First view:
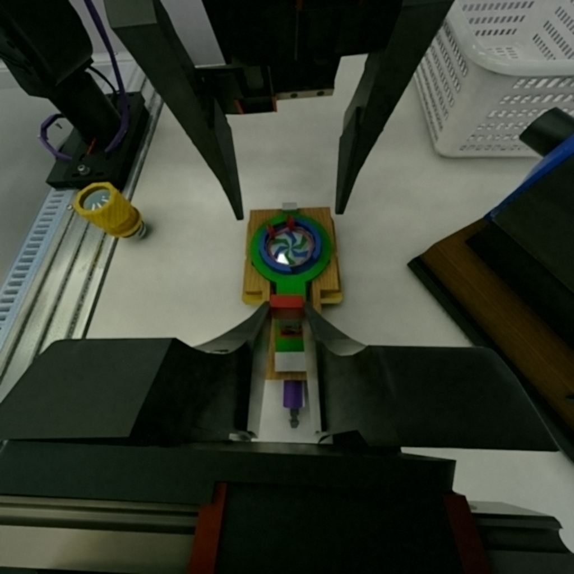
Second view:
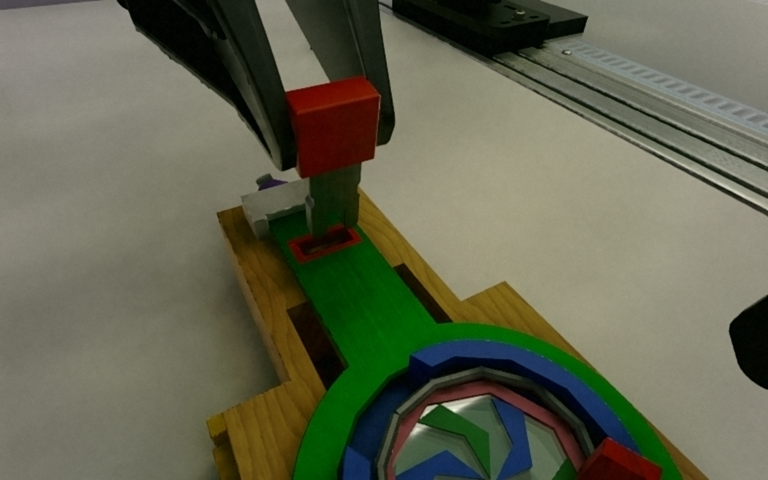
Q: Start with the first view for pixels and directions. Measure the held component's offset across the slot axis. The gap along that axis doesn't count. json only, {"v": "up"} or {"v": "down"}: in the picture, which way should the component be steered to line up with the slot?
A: {"v": "down"}
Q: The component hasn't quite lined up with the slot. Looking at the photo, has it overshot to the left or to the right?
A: It has overshot to the left.
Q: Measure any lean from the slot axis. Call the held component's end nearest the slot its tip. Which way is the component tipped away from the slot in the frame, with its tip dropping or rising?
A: dropping
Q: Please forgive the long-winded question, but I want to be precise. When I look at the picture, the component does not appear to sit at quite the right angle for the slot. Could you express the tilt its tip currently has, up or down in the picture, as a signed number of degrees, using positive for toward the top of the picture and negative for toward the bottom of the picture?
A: -10°
